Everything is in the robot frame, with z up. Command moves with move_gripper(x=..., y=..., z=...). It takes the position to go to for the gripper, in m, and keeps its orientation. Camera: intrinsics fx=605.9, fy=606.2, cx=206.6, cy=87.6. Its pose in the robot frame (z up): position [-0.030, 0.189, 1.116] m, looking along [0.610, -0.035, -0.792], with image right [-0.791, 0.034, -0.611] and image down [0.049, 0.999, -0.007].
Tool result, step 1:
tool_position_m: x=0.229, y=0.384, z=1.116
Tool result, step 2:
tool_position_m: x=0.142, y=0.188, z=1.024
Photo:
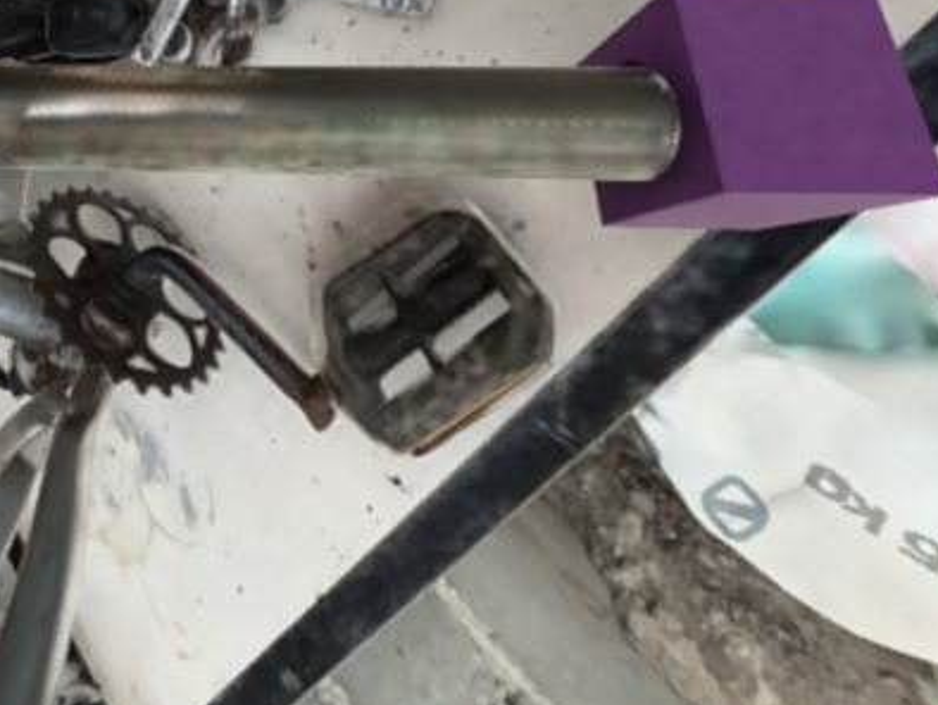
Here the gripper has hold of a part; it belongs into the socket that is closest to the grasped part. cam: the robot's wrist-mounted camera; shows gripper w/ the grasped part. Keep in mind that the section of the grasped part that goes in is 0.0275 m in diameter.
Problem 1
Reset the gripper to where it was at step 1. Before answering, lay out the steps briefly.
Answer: Now at x=0.142, y=0.188, z=1.024
Move by x=0.087, y=0.196, z=0.092
x: 0.142 + 0.087 = 0.229
y: 0.188 + 0.196 = 0.384
z: 1.024 + 0.092 = 1.116
=> move_gripper(x=0.229, y=0.384, z=1.116)
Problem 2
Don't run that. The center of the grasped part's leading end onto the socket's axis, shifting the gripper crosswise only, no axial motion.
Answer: move_gripper(x=0.147, y=0.188, z=1.015)
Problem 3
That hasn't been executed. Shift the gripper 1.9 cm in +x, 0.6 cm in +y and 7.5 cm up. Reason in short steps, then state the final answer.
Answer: Now at x=0.142, y=0.188, z=1.024
Move by x=0.019, y=0.006, z=0.075
x: 0.142 + 0.019 = 0.161
y: 0.188 + 0.006 = 0.194
z: 1.024 + 0.075 = 1.099
=> move_gripper(x=0.161, y=0.194, z=1.099)
